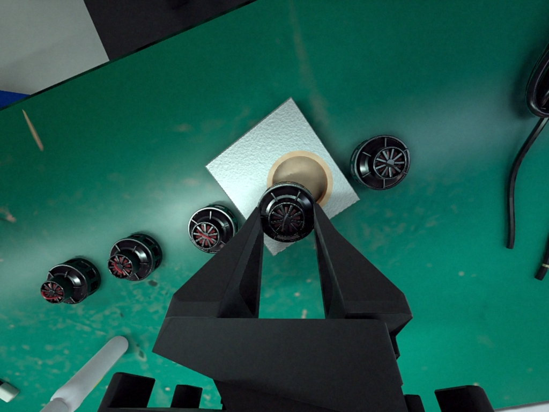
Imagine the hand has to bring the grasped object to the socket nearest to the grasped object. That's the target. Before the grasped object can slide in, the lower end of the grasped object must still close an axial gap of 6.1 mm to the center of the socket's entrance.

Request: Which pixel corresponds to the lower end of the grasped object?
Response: (287, 208)

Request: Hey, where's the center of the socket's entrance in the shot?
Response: (299, 184)

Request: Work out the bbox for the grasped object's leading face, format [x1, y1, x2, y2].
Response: [259, 180, 315, 234]

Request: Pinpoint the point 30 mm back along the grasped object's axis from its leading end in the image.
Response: (286, 222)

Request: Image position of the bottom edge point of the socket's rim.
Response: (298, 211)

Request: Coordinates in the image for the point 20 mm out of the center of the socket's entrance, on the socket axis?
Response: (301, 187)

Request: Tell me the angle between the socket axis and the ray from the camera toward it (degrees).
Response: 6°

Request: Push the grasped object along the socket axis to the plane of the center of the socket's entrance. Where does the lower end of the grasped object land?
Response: (287, 206)

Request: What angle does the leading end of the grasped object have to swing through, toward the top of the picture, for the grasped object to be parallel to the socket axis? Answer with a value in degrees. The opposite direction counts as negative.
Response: -4

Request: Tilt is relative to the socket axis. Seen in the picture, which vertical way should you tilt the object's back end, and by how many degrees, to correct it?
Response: Up, 4°

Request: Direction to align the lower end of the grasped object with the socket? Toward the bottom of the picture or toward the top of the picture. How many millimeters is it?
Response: up, 16 mm

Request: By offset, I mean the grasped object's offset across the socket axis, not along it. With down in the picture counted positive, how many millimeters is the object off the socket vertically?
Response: 16 mm

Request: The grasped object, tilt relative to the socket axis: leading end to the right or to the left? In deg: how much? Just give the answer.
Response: 0°
